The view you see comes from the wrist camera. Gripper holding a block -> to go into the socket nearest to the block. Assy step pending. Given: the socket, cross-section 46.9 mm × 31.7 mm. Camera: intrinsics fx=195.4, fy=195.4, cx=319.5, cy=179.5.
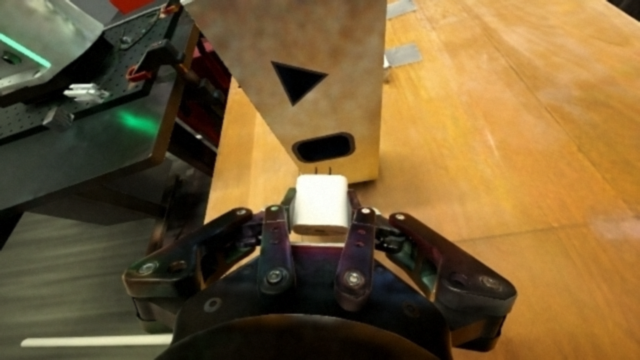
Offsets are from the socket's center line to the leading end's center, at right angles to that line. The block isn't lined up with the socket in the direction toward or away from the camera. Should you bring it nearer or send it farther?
Nearer
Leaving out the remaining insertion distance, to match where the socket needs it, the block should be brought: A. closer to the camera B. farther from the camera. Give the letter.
A
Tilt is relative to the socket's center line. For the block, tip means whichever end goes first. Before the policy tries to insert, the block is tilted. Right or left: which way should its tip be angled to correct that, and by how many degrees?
Left, 7 degrees
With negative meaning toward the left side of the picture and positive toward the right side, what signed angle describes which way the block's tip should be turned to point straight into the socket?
-7°
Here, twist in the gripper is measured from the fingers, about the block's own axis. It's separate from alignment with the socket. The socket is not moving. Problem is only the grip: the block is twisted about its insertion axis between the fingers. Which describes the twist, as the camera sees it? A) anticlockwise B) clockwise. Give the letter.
A
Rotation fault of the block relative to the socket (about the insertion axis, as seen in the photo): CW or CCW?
CW
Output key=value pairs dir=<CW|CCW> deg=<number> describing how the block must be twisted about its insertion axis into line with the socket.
dir=CCW deg=10
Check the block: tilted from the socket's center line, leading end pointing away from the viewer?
yes
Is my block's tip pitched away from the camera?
Yes.
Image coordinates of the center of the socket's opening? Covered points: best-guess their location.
(324, 149)
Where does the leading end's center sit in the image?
(323, 168)
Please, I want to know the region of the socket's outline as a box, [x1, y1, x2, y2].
[297, 135, 350, 161]
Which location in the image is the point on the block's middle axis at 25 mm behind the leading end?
(321, 192)
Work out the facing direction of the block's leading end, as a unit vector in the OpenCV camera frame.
[0.05, -0.85, 0.53]
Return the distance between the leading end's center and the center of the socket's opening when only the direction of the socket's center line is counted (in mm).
16
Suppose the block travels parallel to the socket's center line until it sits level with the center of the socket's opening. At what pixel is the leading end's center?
(321, 153)
